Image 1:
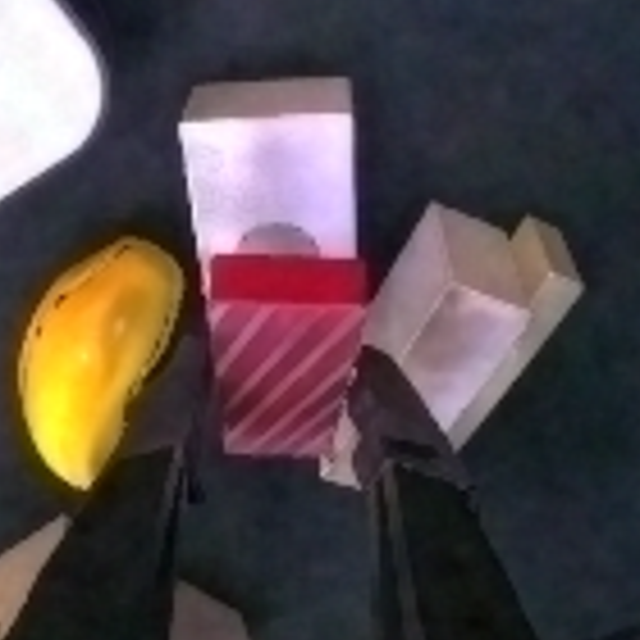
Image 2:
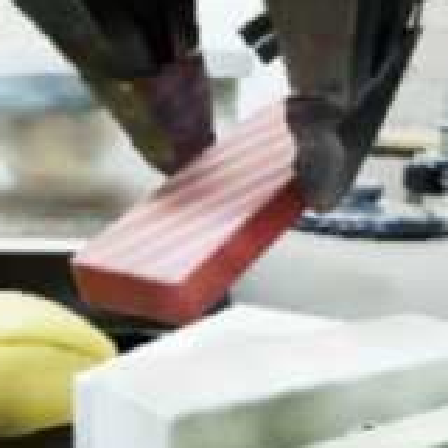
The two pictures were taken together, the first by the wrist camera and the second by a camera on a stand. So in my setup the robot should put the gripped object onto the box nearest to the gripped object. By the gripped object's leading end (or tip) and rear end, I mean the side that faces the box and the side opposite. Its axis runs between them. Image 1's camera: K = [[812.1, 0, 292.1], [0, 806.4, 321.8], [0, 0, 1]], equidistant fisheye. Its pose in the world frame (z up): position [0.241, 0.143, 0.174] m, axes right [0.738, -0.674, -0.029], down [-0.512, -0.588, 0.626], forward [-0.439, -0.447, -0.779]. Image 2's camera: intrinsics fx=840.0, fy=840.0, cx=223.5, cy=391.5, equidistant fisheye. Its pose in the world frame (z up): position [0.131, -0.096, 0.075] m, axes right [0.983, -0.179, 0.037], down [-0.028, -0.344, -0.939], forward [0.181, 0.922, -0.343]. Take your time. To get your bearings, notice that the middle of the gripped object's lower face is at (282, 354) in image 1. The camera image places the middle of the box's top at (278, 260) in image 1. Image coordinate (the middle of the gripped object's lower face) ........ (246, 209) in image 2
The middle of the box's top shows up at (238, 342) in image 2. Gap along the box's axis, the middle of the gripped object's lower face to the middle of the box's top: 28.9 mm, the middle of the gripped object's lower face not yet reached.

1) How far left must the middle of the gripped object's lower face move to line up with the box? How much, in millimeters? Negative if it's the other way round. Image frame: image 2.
0.5
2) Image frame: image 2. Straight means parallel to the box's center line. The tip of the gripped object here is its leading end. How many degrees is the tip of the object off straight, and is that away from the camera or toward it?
21°, away from the camera
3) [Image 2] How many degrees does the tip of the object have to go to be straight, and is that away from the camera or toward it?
21°, toward the camera
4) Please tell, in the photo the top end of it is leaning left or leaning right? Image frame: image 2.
left
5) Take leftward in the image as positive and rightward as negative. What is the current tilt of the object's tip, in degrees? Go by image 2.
-12°
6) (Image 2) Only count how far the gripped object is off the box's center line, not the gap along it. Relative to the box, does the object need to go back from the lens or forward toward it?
Back from the lens, 3.4 mm.
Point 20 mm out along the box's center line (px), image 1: (273, 315)
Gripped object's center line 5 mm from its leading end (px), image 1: (282, 377)
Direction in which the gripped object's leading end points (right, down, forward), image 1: [0.02, -0.89, 0.46]
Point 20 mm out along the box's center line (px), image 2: (242, 250)
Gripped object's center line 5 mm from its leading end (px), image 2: (242, 187)
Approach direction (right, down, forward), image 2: [-0.04, 0.94, 0.34]
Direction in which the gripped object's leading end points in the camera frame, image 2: [0.18, 0.75, 0.64]
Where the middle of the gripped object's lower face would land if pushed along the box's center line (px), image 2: (240, 347)
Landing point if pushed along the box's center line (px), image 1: (287, 270)
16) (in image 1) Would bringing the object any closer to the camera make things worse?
No
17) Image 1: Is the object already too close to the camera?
No
